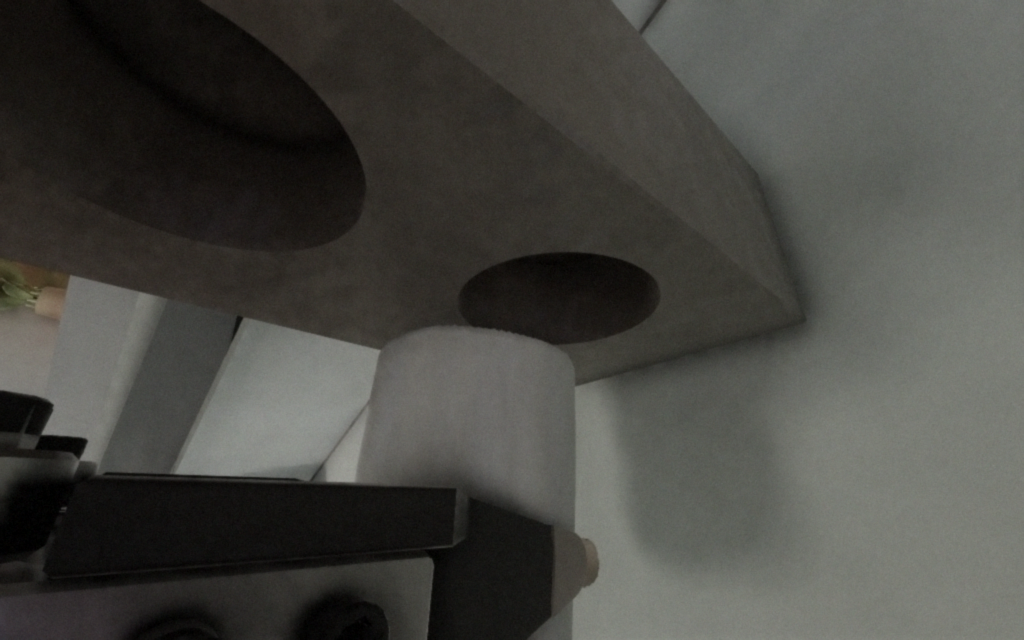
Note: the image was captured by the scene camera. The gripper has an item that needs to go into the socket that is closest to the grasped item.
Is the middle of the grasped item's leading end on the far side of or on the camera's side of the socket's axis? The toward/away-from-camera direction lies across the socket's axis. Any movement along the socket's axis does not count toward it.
Far side

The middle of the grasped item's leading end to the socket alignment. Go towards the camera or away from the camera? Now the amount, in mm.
5 mm towards

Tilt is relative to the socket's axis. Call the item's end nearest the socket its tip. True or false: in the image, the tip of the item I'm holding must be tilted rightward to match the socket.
False

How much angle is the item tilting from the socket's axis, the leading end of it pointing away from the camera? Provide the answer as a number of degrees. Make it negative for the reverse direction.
-2

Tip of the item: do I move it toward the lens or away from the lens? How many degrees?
Away from the lens, 2°

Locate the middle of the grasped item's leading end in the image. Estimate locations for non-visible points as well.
(479, 356)

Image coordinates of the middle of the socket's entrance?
(557, 308)

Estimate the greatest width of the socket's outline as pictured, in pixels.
204

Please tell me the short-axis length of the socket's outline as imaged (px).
92

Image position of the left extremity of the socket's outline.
(457, 309)

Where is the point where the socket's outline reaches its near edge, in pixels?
(567, 251)

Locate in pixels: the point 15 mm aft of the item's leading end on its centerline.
(472, 432)

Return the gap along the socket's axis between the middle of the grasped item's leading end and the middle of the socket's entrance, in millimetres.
8

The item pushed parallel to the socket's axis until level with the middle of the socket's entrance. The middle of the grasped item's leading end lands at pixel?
(480, 320)
